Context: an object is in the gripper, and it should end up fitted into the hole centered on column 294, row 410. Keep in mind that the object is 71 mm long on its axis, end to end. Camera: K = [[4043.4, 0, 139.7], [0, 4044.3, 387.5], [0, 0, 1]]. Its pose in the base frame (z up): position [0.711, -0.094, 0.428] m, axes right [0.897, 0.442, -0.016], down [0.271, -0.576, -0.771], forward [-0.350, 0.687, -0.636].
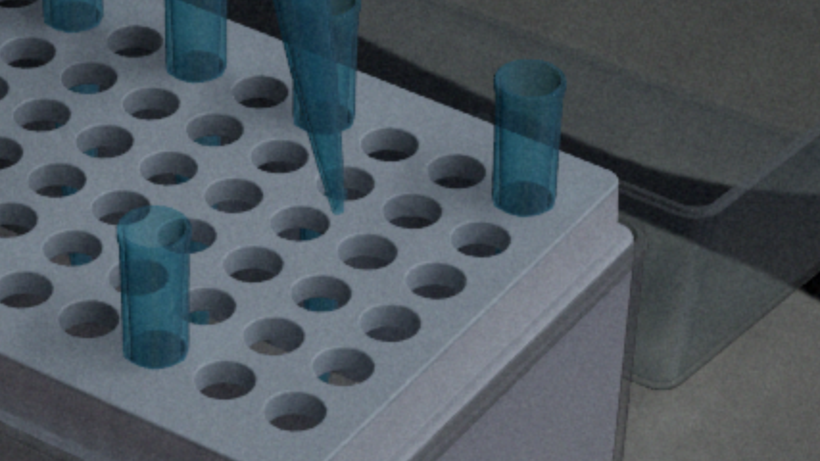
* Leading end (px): (338, 210)
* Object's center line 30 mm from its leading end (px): (307, 35)
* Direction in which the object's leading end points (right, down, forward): [0.15, 0.62, 0.77]
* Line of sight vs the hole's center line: 50°
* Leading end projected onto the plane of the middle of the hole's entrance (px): (334, 412)
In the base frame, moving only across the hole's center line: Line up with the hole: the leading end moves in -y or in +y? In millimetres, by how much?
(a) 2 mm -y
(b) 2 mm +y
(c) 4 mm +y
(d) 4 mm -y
a
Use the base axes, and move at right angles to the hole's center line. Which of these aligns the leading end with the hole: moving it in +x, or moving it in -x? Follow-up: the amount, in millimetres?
-x, 5 mm
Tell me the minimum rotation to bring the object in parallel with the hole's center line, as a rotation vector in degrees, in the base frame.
[-14, 2, 0]
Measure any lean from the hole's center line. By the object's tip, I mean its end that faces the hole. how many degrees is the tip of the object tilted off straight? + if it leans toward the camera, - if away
-12°
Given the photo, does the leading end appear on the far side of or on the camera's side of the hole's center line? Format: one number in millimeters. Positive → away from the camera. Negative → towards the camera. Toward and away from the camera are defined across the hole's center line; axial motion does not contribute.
0
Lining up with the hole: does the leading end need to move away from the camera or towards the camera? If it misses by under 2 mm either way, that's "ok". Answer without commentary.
ok
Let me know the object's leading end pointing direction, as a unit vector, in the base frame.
[0.03, 0.24, -0.97]
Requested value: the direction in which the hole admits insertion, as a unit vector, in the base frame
[0.00, 0.00, -1.00]
